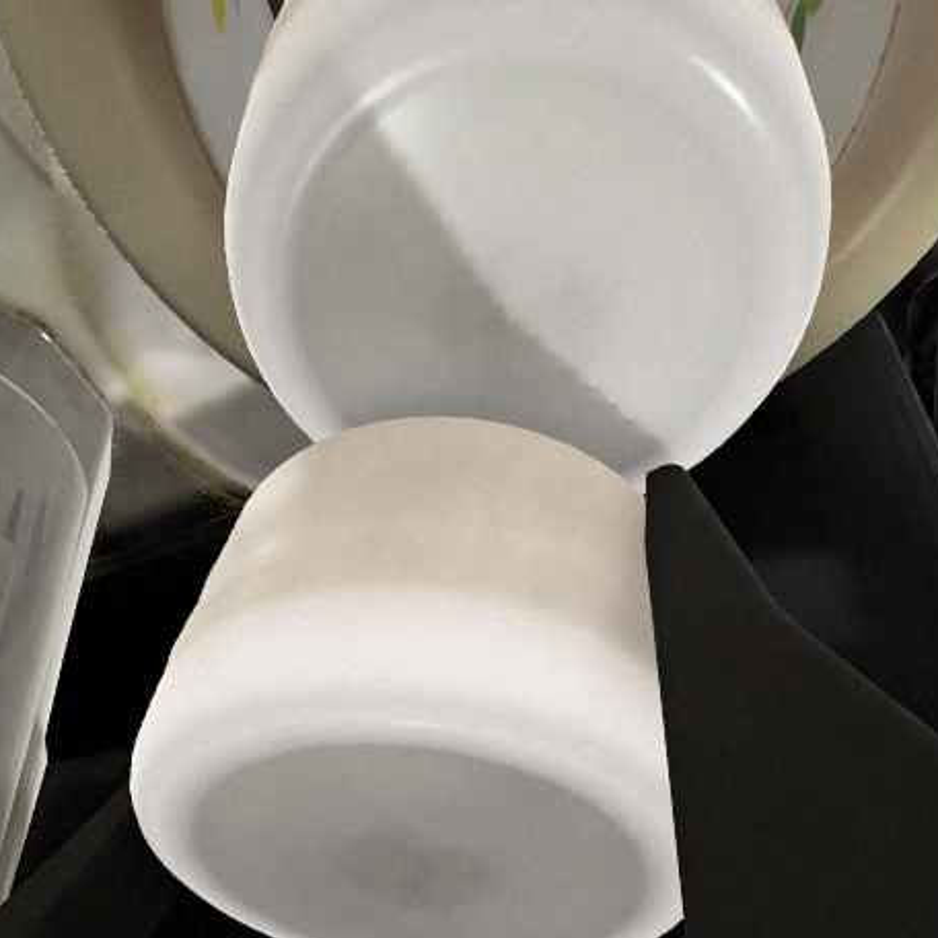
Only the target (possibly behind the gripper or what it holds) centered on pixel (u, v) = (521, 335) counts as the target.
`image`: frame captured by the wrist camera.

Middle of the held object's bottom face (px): (456, 626)
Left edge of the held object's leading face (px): (232, 609)
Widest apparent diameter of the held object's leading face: 470 px
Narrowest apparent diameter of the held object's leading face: 338 px
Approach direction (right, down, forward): [0.03, -0.84, 0.54]
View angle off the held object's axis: 45°
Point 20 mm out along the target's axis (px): (523, 499)
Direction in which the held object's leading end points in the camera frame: [0.09, -0.73, 0.68]
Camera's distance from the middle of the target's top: 7.3 cm
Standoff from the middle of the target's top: 9.3 mm
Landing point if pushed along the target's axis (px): (459, 564)
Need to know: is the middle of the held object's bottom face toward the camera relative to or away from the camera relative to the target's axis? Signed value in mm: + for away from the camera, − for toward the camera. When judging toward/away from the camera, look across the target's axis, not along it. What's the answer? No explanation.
+31.5
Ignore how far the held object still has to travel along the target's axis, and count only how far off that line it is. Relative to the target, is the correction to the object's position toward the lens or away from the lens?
Toward the lens
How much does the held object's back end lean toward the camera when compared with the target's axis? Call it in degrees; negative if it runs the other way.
+10
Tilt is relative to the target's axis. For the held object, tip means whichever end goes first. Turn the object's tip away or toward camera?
toward
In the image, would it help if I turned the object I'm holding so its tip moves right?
No
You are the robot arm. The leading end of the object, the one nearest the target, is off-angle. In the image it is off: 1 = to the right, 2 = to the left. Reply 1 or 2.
1
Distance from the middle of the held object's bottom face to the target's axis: 32.0 mm
